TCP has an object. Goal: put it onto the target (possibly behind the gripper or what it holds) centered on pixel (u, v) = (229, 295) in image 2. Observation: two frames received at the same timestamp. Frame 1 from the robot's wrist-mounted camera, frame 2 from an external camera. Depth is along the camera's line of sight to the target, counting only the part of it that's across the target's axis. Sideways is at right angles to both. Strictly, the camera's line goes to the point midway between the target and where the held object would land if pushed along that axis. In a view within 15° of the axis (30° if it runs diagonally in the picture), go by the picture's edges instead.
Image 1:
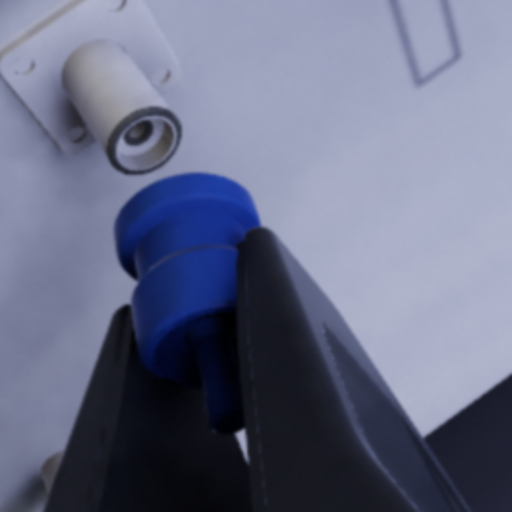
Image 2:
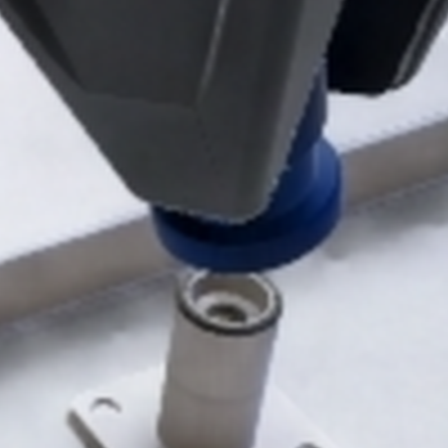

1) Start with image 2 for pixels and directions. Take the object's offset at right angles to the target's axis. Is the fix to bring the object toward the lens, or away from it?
Away from the lens, 2.2 mm.
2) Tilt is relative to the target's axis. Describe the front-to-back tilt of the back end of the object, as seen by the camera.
Leaning toward the camera
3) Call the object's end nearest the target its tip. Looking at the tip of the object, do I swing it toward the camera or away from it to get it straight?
Toward
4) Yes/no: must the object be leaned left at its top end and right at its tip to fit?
no
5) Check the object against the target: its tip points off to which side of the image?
Right
